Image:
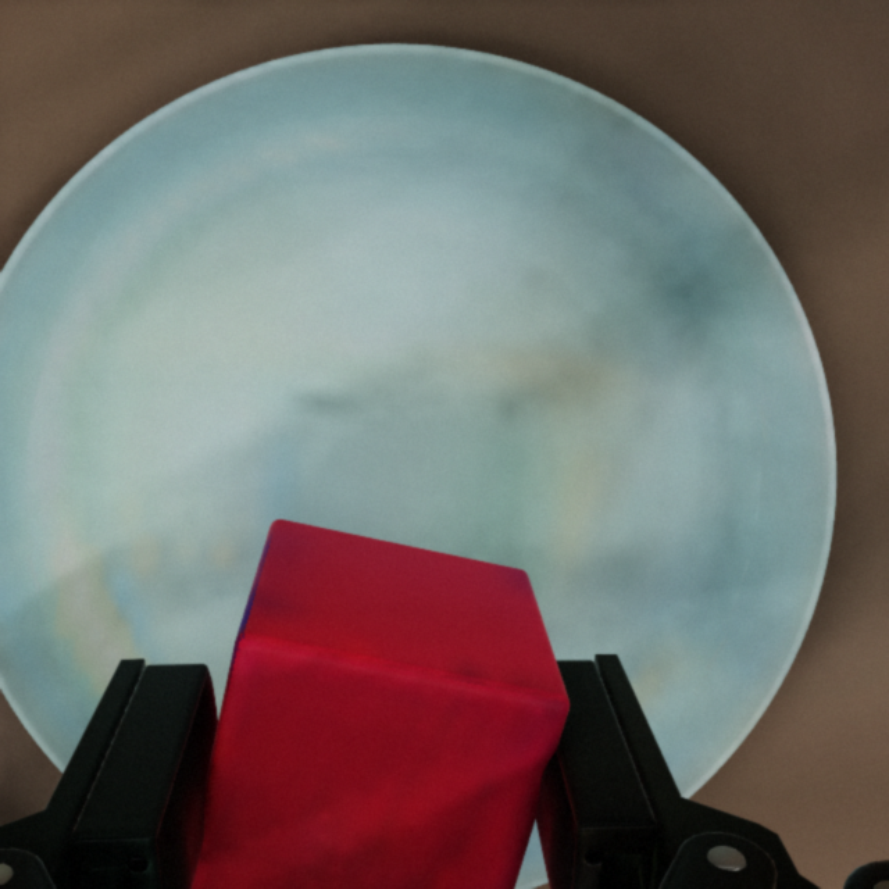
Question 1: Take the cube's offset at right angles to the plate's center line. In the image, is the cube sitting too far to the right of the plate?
No
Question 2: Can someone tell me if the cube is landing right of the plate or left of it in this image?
It's landing left of it.
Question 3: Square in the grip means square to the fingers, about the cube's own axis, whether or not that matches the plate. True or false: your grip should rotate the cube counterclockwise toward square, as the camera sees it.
True
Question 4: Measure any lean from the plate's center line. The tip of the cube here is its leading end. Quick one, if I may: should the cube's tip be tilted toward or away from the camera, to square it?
Away
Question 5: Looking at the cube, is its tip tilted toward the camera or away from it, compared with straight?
toward
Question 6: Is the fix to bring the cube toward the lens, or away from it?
Toward the lens, 24 mm.
